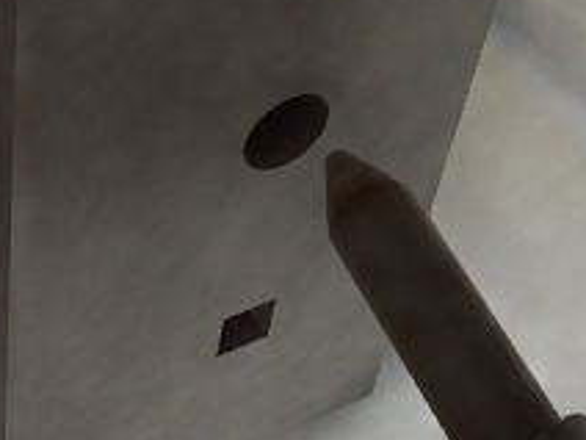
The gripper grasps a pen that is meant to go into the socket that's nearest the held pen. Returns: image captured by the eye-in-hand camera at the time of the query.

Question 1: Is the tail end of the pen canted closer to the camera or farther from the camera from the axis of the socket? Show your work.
If it were straight, the pen would be seen about 59° from end-on
It's seen about 46° from end-on
Its tail end leans 59 - 46 = 13° closer to the camera, so its leading end points farther from the camera
Answer: closer
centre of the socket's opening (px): [286, 132]
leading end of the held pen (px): [334, 157]
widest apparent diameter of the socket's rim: 101 px
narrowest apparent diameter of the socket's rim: 54 px
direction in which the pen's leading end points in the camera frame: [-0.43, -0.71, 0.56]
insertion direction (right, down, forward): [-0.58, -0.73, 0.36]
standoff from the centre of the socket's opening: 8.5 mm
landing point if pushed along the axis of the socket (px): [298, 113]
